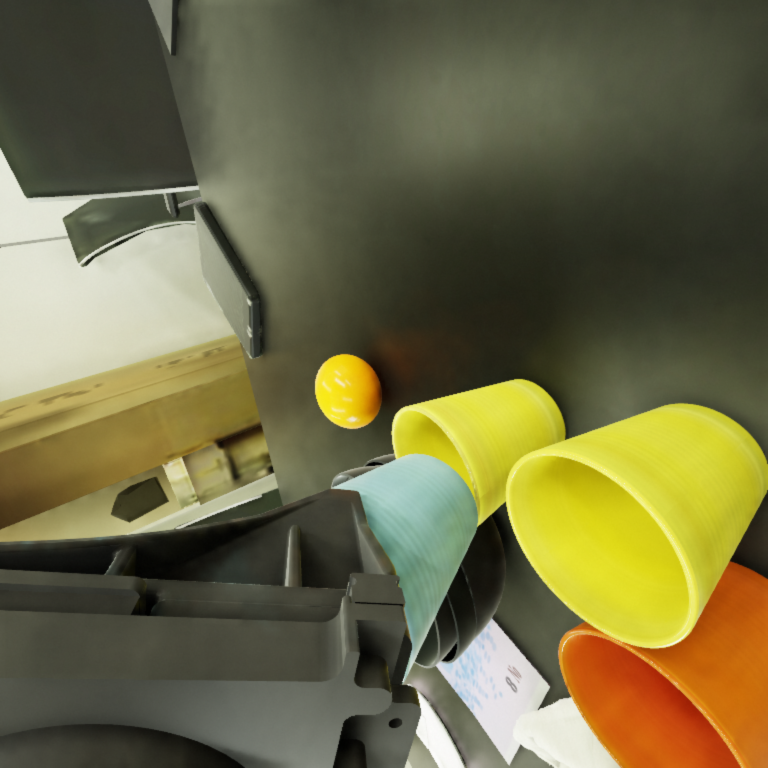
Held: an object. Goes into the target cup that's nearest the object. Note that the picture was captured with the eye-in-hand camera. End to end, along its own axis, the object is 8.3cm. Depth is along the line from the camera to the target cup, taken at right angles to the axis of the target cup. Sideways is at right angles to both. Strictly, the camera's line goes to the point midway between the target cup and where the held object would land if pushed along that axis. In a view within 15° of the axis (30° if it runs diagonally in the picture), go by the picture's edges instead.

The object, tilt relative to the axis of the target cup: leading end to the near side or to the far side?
Far side

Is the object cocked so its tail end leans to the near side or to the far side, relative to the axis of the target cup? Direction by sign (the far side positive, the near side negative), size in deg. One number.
-22

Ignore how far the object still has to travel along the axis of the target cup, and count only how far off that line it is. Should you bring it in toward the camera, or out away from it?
Out away from it

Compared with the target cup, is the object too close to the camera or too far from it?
Too close

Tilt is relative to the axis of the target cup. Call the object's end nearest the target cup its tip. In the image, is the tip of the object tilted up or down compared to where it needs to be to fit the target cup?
up

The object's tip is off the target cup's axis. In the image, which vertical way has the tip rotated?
Up
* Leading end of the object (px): (430, 501)
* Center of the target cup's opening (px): (430, 470)
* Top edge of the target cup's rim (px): (399, 414)
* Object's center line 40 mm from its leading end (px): (387, 543)
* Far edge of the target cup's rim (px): (408, 484)
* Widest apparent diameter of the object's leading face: 108 px
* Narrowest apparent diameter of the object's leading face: 76 px
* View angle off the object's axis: 44°
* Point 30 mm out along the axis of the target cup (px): (386, 493)
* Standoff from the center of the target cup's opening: 13.9 mm
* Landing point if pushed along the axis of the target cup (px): (450, 489)
